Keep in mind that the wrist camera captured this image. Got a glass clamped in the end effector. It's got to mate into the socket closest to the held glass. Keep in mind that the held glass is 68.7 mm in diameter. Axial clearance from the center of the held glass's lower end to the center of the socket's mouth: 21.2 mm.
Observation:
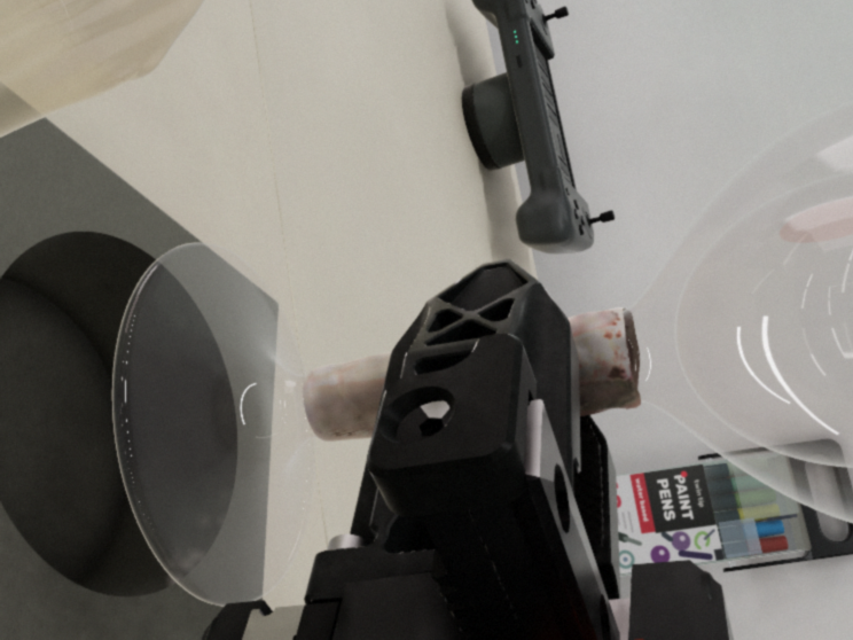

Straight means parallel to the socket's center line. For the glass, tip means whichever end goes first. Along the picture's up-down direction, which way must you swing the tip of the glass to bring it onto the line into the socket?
Downward

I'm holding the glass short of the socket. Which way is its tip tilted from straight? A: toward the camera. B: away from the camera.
A
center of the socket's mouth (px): (128, 407)
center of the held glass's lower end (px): (226, 419)
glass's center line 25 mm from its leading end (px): (345, 400)
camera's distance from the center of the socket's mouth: 19.1 cm
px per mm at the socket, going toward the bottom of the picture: 5.0
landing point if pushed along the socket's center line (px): (138, 440)
